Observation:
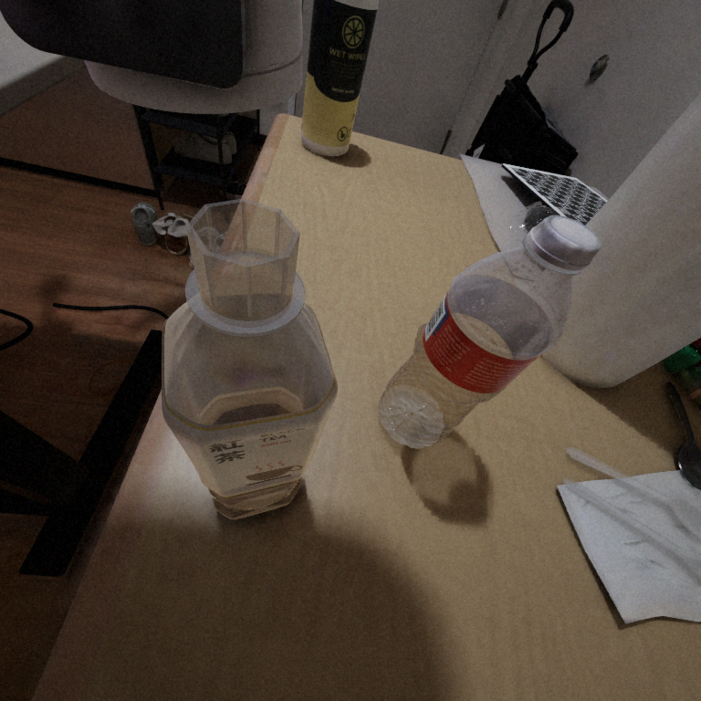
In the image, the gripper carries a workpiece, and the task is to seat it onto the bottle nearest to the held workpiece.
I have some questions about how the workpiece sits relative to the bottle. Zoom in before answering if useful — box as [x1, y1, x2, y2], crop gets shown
[10, 0, 440, 430]
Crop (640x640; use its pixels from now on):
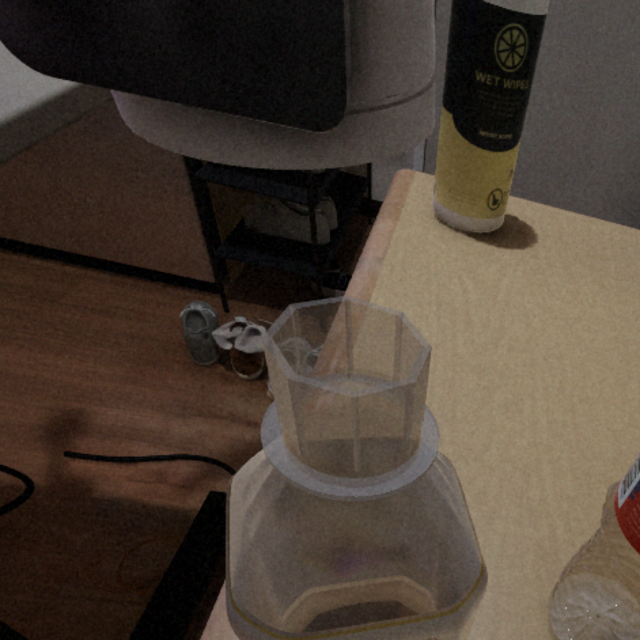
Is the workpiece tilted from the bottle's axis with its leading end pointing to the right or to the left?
Right
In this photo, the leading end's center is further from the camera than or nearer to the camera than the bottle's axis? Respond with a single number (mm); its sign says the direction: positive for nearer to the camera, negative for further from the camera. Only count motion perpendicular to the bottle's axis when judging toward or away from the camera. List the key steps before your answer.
Leading end at [288, 110], bottle at [350, 341]
Gap along the axis ≈ 29.8 mm
Pushed straight on, it lands at [315, 348]
Its miss has a component of 7.6 px nearer to the camera
Scale that way ≈ 4.01 px/mm
Offset = 7.6 / 4.01 = 1.9 mm
Final answer: 1.9
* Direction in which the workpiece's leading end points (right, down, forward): [-0.11, 0.56, 0.82]
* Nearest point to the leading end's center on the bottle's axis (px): [340, 112]
